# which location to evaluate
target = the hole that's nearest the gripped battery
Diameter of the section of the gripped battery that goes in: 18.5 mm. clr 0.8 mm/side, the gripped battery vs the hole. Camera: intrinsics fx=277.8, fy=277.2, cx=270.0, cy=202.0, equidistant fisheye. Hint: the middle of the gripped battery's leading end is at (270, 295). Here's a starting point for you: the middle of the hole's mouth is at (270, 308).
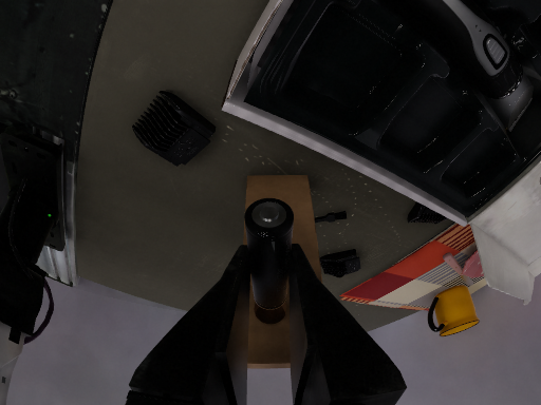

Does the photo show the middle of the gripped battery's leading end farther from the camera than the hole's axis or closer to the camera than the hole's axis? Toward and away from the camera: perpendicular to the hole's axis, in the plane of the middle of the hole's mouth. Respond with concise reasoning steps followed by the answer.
Leading end at (270, 295), hole at (270, 308)
Gap along the axis ≈ 17.6 mm
Pushed straight in, it lands at (270, 306)
Its miss has a component of 2.5 px farther from the camera
Scale that way ≈ 1.51 px/mm
Offset = 2.5 / 1.51 = 1.7 mm
Answer: Farther

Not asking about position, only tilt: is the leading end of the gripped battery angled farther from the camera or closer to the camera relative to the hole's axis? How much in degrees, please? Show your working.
Leading end at (270, 295)
50 mm back along its center line: (269, 242)
If it were straight, that would be at (269, 249)
The difference has a component of 6.9 px farther from the camera
At about 2.07 px/mm, that's 6.9 / 2.07 = 3.3 mm
Its back end leans asin(3.3 / 50) = 4° that way, so its leading end points closer to the camera
Answer: 4° closer
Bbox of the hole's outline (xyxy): [254, 293, 286, 324]
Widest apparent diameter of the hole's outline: 33 px
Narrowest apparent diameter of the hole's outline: 30 px
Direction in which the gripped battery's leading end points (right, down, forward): [0.01, 0.71, 0.71]
